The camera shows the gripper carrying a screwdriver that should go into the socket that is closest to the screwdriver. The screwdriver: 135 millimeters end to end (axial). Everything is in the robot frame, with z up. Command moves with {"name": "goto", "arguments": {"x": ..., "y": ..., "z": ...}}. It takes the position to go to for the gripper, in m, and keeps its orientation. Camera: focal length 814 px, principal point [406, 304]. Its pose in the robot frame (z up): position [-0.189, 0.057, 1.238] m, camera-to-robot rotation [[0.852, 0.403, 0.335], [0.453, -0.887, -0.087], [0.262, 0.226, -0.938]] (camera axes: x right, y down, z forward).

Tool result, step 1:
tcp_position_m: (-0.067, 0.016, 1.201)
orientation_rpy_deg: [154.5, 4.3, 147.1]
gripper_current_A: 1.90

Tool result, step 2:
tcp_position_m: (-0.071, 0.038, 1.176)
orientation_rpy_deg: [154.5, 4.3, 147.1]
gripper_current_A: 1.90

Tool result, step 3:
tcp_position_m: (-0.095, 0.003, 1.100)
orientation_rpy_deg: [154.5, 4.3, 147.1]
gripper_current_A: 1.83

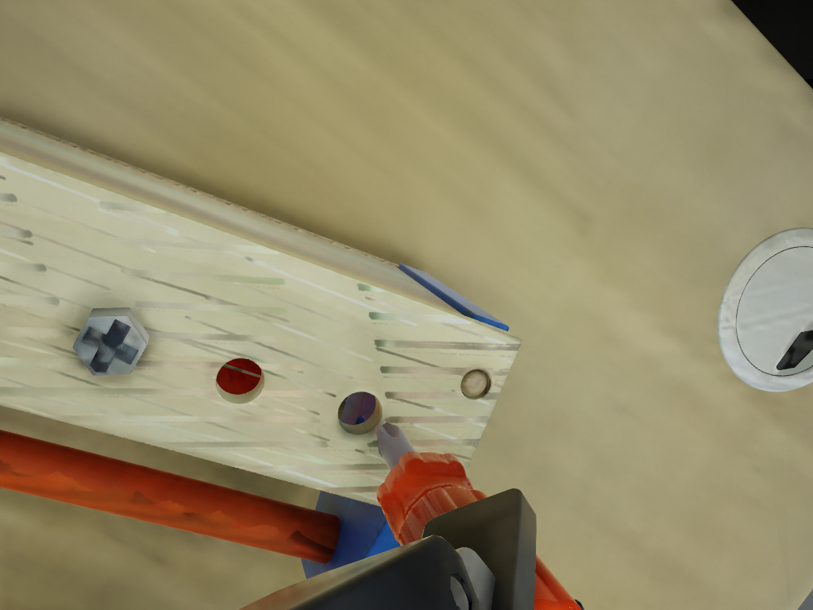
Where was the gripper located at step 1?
(-0.067, 0.016, 1.201)
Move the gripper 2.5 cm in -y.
{"name": "goto", "arguments": {"x": -0.095, "y": -0.022, "z": 1.100}}
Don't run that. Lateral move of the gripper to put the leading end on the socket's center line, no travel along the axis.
{"name": "goto", "arguments": {"x": -0.103, "y": 0.004, "z": 1.100}}
